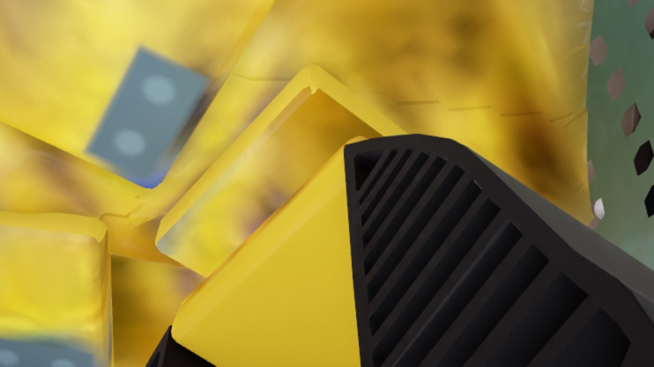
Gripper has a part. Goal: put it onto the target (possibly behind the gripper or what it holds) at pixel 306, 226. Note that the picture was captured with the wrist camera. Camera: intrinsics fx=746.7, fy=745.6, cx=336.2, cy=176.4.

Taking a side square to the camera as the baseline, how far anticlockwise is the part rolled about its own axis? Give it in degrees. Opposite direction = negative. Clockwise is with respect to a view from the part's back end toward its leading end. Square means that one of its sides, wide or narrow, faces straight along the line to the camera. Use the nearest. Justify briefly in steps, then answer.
Across its leading end, its midline runs from (258, 222) to (444, 350)
Square to the camera, that would run from (237, 269) to (475, 309)
So it's rolled about 33° clockwise
So: -33
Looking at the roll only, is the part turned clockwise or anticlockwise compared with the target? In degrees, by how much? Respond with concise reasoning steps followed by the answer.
Across its leading end, its midline runs from (258, 222) to (444, 350)
Matched to the target, that would run from (260, 220) to (441, 351)
So it's rolled about 2° anticlockwise
So: 2° anticlockwise
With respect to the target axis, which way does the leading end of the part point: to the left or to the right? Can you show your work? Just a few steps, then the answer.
Leading end at (355, 289)
10 mm back along its center line: (346, 346)
If it were straight, that would be at (357, 347)
The difference has a component of 10.9 px to the left
At about 8.23 px/mm, that's 10.9 / 8.23 = 1.3 mm
Its back end leans asin(1.3 / 10) = 7° that way, so its leading end points to the right
So: Right
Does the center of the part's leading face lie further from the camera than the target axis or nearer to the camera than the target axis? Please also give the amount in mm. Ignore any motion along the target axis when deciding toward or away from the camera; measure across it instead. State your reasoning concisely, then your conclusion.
Leading end at (355, 289), target at (306, 226)
Gap along the axis ≈ 17.2 mm
Pushed straight on, it lands at (353, 208)
Its miss has a component of 17.7 px nearer to the camera
Scale that way ≈ 5.1 px/mm
Offset = 17.7 / 5.1 = 3.5 mm
So: 3.5 mm nearer
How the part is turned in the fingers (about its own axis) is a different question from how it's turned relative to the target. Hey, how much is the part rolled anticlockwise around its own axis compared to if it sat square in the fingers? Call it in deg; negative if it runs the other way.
-1
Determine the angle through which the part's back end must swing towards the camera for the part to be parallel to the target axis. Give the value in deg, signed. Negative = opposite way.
0
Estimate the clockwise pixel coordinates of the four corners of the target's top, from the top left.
(309, 78), (473, 201), (305, 339), (148, 249)
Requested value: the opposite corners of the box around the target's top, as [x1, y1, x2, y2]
[148, 78, 473, 339]
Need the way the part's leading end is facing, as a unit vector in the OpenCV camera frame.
[0.13, -0.58, 0.81]
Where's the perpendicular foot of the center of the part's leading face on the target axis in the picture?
(302, 307)
